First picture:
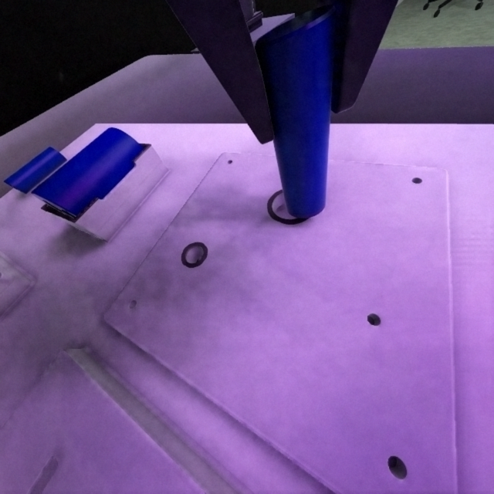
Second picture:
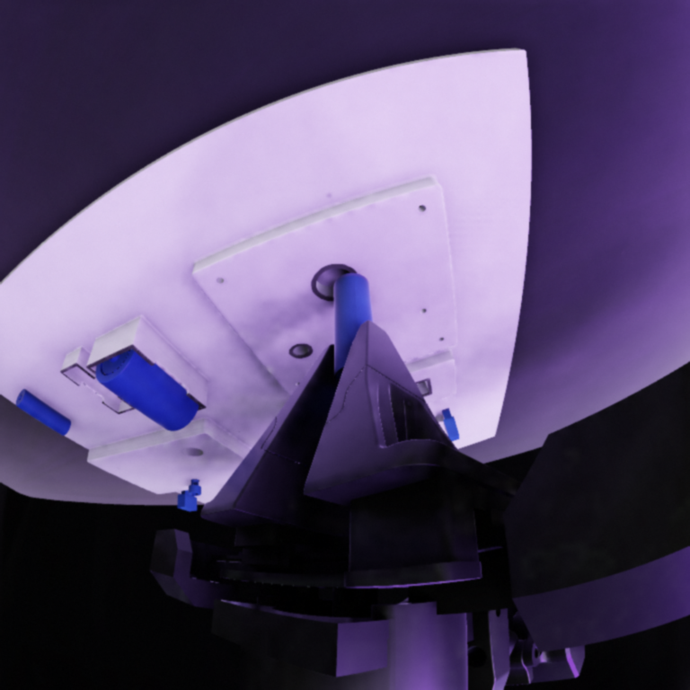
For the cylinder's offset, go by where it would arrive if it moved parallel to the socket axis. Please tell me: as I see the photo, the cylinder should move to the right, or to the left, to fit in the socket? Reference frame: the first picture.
To the left

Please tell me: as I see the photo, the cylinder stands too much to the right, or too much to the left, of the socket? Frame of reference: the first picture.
Too much to the right

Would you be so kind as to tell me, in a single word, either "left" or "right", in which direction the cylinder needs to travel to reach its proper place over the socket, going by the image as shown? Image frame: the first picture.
left

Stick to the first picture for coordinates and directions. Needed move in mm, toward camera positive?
-3 mm

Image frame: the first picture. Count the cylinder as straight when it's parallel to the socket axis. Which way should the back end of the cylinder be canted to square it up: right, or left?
It should be canted right.

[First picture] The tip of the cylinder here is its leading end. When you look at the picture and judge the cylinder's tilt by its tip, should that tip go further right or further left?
The tip should go further left.

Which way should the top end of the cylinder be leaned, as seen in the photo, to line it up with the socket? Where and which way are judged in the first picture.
Right

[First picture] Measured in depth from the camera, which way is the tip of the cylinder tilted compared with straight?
Toward the camera

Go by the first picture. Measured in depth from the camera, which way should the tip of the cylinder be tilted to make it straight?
Away from the camera
